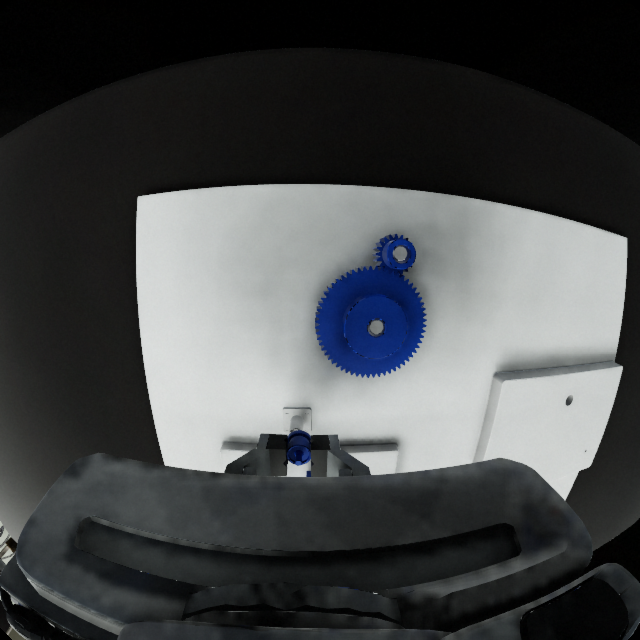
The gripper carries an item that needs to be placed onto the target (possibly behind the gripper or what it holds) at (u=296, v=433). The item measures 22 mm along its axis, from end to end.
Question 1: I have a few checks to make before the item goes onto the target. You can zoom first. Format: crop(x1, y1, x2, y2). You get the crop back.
crop(240, 390, 340, 490)
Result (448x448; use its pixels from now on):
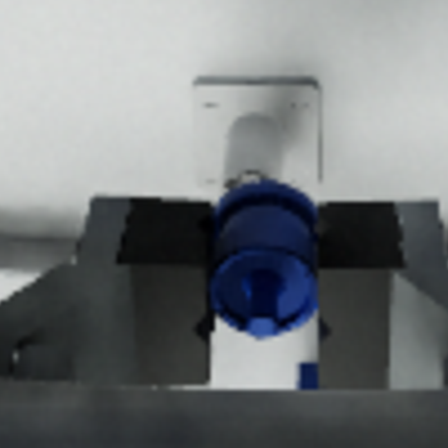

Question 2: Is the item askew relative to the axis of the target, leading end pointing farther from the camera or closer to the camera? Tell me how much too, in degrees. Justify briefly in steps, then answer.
If it were straight, the item would be seen about 33° from end-on
It's seen about 32° from end-on
Its rear end leans 33 - 32 = 1° closer to the camera, so its leading end points farther from the camera
Final answer: 1° farther

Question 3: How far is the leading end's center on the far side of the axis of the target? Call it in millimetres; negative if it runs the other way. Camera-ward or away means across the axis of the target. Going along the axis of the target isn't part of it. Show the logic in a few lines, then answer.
Leading end at [266, 227], target at [250, 196]
Gap along the axis ≈ 4.8 mm
Pushed straight on, it lands at [268, 207]
Its miss has a component of 9.4 px farther from the camera
Scale that way ≈ 6.42 px/mm
Offset = 9.4 / 6.42 = 1.5 mm
Final answer: 1.5
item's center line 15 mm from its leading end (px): [263, 293]
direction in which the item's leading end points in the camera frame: [-0.04, -0.16, 0.99]
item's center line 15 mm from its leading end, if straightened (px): [261, 295]
